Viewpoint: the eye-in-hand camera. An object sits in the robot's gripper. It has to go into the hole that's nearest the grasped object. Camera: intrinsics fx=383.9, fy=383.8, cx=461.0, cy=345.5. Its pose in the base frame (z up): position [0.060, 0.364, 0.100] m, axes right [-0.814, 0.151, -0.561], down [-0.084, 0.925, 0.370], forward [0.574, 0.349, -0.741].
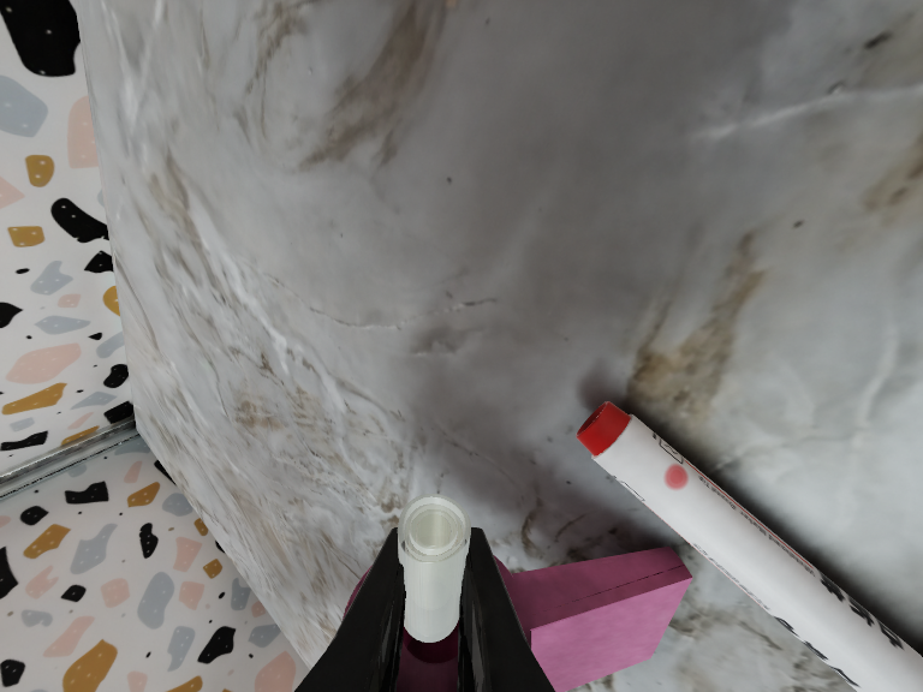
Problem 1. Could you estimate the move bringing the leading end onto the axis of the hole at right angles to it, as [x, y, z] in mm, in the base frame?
[-2.2, 0.5, 0.4]
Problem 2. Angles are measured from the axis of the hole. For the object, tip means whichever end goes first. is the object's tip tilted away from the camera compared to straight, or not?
yes
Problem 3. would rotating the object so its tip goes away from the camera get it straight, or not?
no
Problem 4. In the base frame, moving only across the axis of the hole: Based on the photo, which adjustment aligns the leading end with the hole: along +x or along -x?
-x
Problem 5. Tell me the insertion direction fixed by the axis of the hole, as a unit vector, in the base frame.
[0.22, 0.98, 0.00]
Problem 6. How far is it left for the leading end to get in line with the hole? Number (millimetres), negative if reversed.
-1.5
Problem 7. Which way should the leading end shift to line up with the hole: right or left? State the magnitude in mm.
1.5 mm right
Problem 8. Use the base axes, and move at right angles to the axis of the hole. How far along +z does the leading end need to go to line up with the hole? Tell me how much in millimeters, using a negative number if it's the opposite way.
0.4
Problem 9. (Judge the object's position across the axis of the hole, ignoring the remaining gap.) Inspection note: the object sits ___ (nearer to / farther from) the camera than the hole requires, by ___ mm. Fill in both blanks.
Farther from, 1.6 mm
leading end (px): (430, 607)
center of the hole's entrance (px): (436, 619)
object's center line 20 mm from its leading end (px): (432, 566)
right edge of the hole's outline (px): (473, 616)
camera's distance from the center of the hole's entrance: 11.9 cm
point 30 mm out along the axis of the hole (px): (437, 542)
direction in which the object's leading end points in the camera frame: [-0.06, 0.83, 0.55]
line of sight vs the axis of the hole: 27°
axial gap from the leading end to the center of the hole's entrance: 2.3 mm
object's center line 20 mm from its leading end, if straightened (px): (430, 557)
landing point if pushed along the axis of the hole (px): (430, 612)
